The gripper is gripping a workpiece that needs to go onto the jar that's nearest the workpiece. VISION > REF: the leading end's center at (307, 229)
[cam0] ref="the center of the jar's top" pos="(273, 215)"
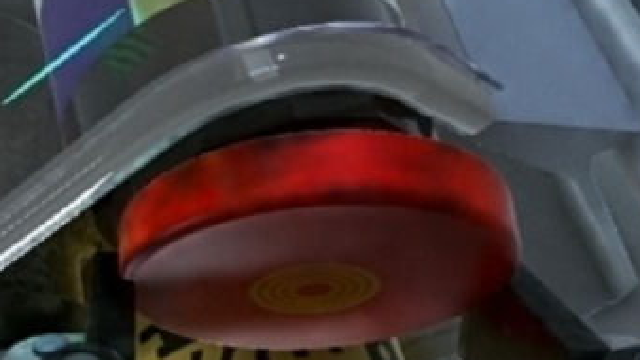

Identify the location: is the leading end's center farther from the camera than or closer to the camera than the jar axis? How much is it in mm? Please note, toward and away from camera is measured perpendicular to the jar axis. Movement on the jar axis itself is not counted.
closer, 6.2 mm

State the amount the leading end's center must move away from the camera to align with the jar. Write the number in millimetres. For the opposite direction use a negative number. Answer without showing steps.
+6.2

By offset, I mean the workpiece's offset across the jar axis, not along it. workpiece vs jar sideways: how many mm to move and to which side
4.8 mm, left

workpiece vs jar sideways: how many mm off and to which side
4.8 mm, right

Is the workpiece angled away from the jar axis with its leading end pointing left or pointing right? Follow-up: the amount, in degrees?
right, 12 degrees

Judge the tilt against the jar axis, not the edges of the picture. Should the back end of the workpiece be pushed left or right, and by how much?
Right, 12°
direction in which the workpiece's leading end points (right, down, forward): [0.01, -0.88, 0.47]
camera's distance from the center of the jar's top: 16.5 cm
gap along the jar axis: 7.6 mm
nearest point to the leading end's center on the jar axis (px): (286, 252)
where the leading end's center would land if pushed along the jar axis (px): (293, 191)
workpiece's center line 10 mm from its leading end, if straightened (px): (326, 281)
